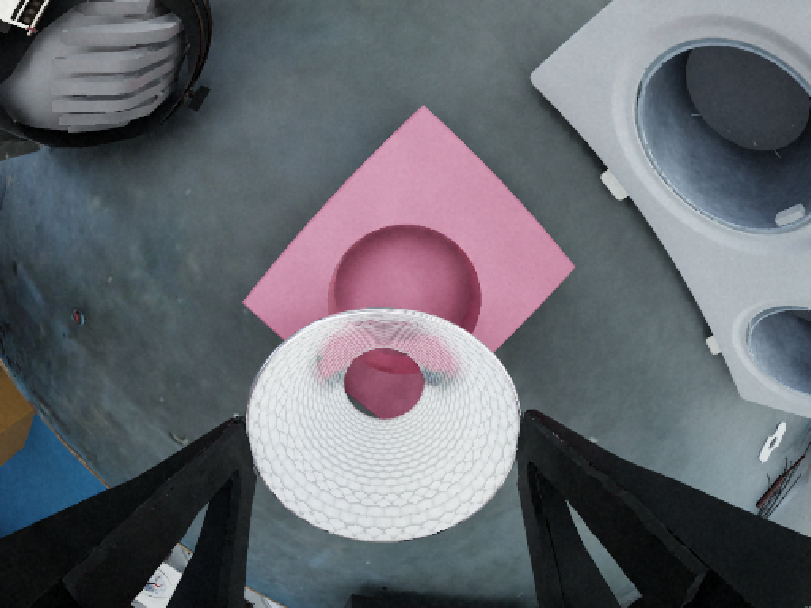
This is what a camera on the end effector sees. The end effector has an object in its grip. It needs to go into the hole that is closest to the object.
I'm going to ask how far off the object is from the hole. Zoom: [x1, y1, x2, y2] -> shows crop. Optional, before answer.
[190, 110, 580, 500]
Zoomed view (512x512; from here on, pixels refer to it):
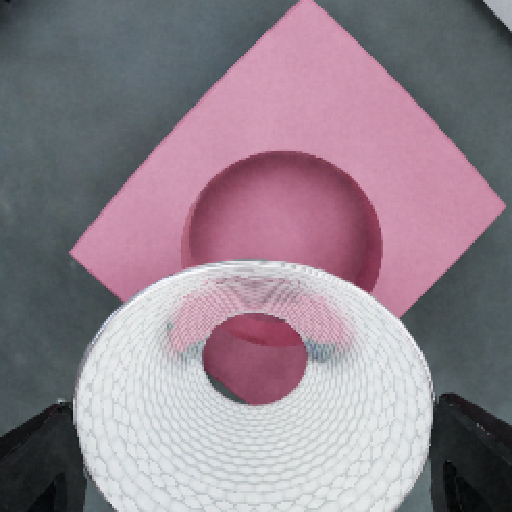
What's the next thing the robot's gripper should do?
Tilt the object's back end 2° away from the camera, pivoting on its leading end. Move the object 10.1 mm right and 27.4 mm towards the camera. Then slide it straight in.
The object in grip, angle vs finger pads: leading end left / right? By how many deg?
0°
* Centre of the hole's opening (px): (282, 253)
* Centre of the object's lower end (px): (254, 360)
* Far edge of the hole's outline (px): (290, 346)
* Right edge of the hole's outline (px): (382, 244)
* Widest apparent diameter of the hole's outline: 202 px
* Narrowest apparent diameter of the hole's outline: 195 px
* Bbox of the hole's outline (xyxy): [180, 150, 382, 347]
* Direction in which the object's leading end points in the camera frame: [-0.05, -0.20, 0.98]
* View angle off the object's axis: 24°
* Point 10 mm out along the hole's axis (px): (285, 262)
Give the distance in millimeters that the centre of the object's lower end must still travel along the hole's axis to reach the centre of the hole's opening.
Hard to tell when looking along the axis: roughly 0 to 9 mm. A side view would help.
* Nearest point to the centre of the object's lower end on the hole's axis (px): (284, 258)
